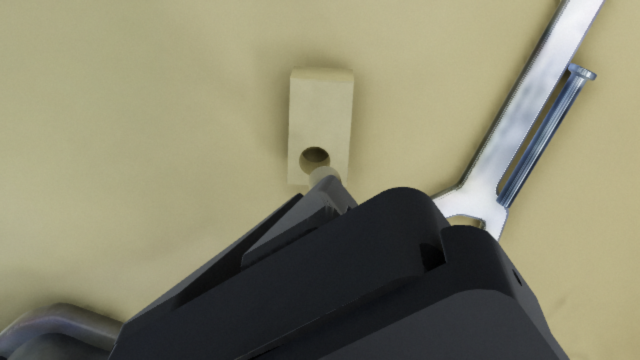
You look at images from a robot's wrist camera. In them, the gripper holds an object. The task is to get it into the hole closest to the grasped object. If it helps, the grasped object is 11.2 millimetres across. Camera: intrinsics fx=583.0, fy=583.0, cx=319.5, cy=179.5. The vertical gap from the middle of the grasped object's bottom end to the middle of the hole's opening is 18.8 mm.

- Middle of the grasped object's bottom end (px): [324, 180]
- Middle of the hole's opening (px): [314, 161]
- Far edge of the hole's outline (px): [313, 176]
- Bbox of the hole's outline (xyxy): [299, 146, 330, 176]
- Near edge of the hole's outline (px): [315, 146]
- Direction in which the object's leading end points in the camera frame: [-0.08, -0.44, 0.89]
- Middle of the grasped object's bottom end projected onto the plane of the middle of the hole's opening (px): [325, 161]

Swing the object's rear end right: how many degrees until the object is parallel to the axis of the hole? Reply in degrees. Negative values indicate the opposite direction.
-5.9
